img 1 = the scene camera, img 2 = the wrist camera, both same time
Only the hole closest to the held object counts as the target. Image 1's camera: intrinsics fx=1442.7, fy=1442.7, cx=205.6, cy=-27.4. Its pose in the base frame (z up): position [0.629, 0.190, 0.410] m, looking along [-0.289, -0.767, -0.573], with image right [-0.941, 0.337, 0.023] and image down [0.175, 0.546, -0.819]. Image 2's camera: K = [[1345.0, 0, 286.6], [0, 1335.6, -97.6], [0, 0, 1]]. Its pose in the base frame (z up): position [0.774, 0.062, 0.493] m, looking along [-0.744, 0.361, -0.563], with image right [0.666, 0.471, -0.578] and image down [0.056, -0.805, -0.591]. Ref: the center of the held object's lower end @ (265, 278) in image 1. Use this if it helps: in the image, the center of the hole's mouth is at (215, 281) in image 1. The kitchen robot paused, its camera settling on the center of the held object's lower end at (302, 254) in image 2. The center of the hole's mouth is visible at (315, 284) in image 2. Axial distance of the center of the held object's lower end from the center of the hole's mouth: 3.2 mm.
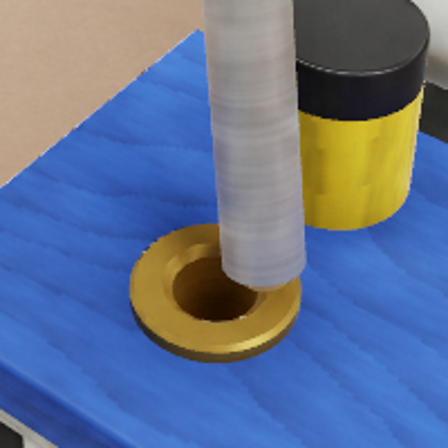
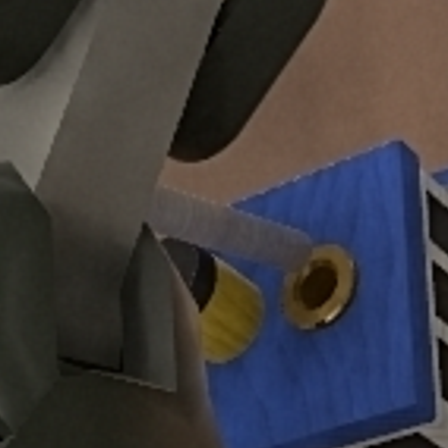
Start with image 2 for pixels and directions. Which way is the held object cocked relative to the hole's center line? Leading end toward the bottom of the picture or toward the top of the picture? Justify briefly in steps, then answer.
Leading end at (302, 254)
30 mm back along its center line: (190, 218)
If it were straight, that would be at (206, 180)
The difference has a component of 40.4 px toward the bottom of the picture
At about 5.74 px/mm, that's 40.4 / 5.74 = 7.0 mm
Its tail end leans asin(7.0 / 30) = 13° that way, so its leading end points toward the top of the picture
So: up
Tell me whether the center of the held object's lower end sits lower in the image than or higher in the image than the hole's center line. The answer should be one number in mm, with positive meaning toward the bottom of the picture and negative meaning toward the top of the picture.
-3.1
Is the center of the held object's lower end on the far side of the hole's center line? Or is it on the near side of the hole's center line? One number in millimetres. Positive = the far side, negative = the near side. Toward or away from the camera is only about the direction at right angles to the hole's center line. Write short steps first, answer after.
Image 2: leading end at (302, 254), hole at (315, 284)
Image 1: leading end at (265, 278), hole at (215, 281)
Let g be the gap along the axis, d the offset away from image 2's camera, and s the offset downward in image 2
s ≈ -3.1 mm
In image 2 it looks 5.3 mm out along the axis: 0.7 g + 0.71 d + 0.01 s = 5.3
In image 1 it looks 4.8 mm across the axis (right is positive): 0.98 d - 0.17 s = 4.8
Solving: g = 3.2 mm, d = 4.4 mm
So: +4.4
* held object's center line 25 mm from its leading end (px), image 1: (249, 42)
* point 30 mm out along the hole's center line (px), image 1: (224, 40)
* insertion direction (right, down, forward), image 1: [-0.02, 0.82, 0.57]
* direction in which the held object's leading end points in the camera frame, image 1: [0.07, 0.92, 0.37]
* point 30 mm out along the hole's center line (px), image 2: (219, 211)
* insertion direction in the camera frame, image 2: [0.58, 0.59, 0.56]
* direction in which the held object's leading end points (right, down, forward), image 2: [0.67, 0.38, 0.64]
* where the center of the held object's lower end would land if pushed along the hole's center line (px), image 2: (312, 261)
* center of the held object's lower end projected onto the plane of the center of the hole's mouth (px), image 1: (263, 301)
